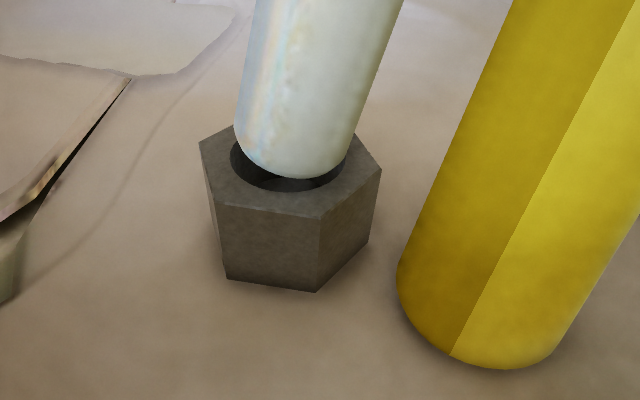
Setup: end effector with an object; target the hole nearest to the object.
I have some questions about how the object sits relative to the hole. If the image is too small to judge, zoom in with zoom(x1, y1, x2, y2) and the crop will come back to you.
zoom(110, 0, 450, 340)
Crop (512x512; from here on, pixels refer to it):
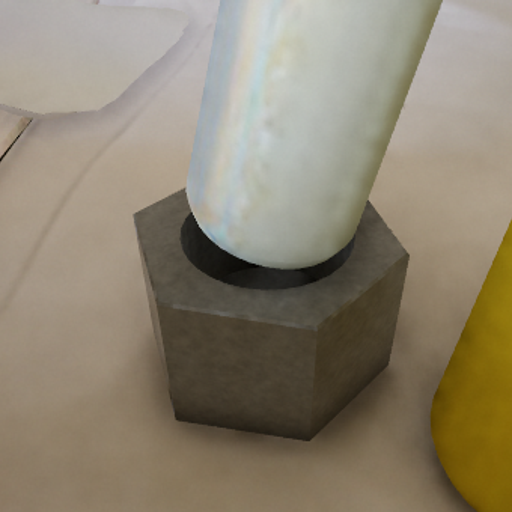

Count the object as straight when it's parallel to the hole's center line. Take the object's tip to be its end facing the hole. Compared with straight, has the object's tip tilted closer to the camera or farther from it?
Farther from the camera.

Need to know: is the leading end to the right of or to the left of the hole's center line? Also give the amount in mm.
right, 0.5 mm

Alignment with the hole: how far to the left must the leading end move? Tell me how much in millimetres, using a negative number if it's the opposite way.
0.5

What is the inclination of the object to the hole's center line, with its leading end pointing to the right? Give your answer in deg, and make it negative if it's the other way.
-12

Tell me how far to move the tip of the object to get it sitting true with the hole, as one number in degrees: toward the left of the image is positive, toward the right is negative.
-12°
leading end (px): (271, 211)
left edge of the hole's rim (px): (180, 231)
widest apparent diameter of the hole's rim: 175 px
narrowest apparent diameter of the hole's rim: 104 px
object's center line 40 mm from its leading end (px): (322, 30)
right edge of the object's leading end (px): (348, 225)
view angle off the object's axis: 51°
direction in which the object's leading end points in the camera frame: [-0.26, 0.65, 0.71]
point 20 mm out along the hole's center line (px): (268, 149)
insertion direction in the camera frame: [-0.05, 0.74, 0.68]
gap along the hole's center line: 4.9 mm
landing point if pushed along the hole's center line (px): (270, 230)
